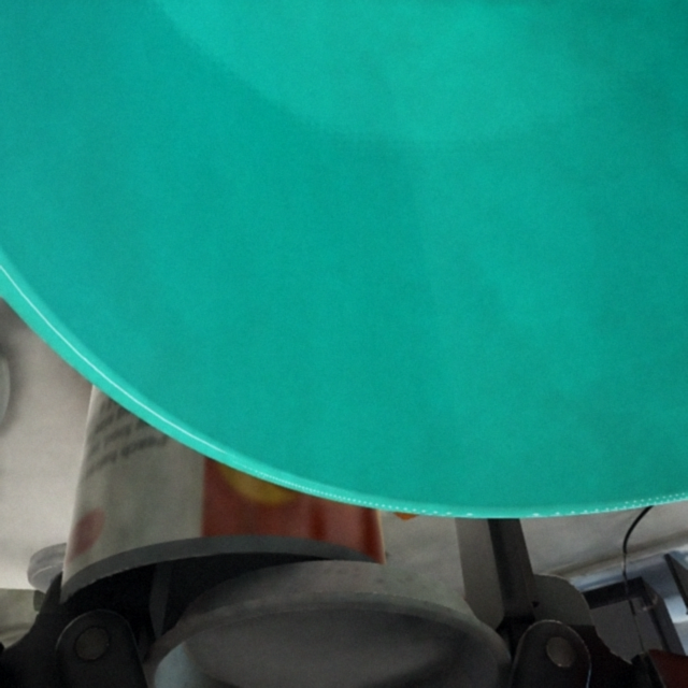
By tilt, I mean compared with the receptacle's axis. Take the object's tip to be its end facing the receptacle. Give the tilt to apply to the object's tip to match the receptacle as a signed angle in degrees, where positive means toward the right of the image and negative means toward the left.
-4.4°

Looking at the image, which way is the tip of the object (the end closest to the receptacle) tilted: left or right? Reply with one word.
right

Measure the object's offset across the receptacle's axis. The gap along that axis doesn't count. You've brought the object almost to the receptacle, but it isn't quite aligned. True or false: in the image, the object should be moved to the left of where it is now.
True

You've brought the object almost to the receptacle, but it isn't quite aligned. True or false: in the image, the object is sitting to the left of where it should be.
False

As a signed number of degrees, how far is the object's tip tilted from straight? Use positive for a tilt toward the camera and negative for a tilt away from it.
-8.9°

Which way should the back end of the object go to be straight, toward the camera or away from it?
Away from the camera, by 8.9°.

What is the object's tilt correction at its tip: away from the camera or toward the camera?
The tip needs 8.9° toward the camera.
